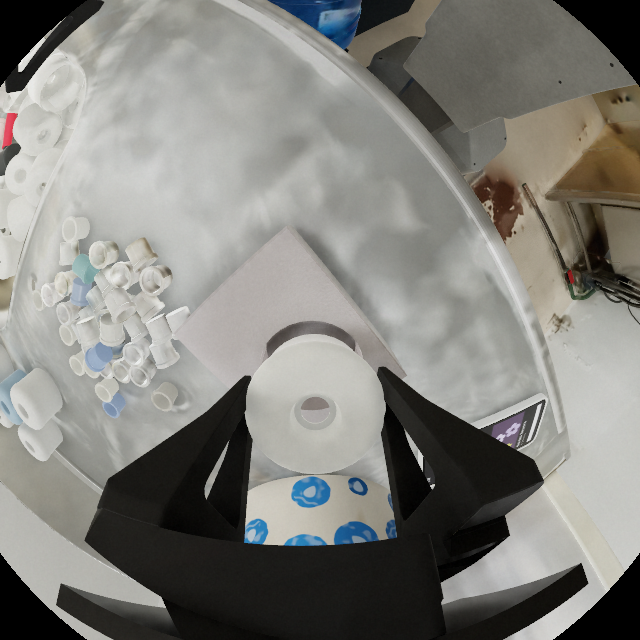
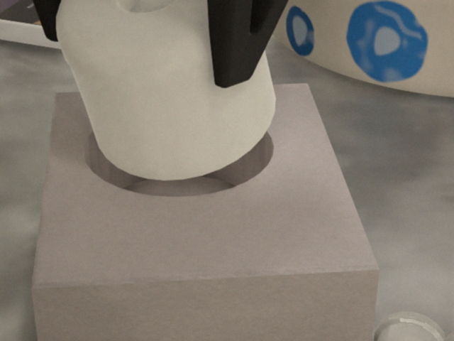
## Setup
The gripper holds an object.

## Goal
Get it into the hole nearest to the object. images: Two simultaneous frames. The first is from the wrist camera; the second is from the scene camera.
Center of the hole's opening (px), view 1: (311, 369)
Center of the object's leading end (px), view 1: (314, 386)
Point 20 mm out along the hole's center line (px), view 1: (312, 390)
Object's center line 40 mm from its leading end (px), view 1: (315, 412)
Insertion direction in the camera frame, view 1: [-0.04, -0.35, 0.94]
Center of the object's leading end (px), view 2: (184, 111)
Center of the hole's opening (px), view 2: (178, 145)
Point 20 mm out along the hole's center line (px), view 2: (177, 88)
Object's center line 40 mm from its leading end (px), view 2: (156, 10)
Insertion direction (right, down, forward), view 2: [-0.01, 0.86, 0.51]
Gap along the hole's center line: 9.7 mm
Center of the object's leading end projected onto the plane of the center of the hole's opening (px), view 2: (184, 138)
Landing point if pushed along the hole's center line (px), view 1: (313, 376)

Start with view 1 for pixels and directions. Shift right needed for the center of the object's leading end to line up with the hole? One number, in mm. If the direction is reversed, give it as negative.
-1.0

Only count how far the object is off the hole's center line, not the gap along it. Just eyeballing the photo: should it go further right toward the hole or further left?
It should go further left.

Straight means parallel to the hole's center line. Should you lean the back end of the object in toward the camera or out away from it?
away

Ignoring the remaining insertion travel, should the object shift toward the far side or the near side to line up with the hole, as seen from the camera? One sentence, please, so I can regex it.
It should shift toward the near side.

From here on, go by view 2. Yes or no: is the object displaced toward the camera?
No

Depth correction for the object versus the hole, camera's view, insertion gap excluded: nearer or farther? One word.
nearer

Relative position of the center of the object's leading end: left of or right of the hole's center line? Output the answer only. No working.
Right

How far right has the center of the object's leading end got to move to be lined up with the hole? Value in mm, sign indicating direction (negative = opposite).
-2.0
